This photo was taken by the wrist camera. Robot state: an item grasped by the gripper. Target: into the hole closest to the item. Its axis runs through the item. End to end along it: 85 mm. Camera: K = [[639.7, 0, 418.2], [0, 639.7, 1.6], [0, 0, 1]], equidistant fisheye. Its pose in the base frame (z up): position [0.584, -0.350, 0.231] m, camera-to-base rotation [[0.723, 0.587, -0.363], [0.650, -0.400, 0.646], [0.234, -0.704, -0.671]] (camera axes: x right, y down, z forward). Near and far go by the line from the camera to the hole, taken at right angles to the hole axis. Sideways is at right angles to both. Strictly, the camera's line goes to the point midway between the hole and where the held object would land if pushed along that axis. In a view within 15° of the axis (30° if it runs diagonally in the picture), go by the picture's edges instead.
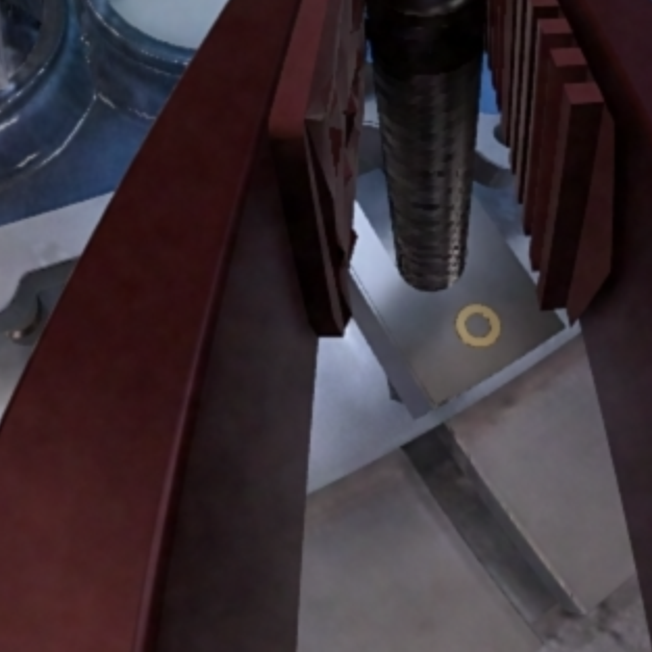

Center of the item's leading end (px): (430, 260)
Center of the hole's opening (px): (397, 200)
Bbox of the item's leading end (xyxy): [396, 230, 465, 291]
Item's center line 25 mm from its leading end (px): (430, 207)
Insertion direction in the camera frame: [-0.23, 0.70, 0.67]
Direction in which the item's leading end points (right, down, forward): [0.02, 0.73, 0.69]
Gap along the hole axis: 14.7 mm
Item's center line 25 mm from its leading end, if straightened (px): (464, 209)
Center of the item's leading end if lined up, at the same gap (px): (410, 171)
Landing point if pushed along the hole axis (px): (415, 283)
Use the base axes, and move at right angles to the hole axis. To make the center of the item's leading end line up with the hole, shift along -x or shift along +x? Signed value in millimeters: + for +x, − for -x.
-18.3
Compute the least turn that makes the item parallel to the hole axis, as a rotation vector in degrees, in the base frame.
[-10, 11, 0]
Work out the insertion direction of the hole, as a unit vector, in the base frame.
[0.00, 0.00, -1.00]
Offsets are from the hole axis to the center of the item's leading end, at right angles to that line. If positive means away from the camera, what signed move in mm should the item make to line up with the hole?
+18.3 mm
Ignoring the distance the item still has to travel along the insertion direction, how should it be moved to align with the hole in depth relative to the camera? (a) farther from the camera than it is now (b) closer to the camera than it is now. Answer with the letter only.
a
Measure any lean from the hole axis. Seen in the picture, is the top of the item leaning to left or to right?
left
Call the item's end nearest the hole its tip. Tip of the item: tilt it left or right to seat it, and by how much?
Left by 13°
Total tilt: 15°
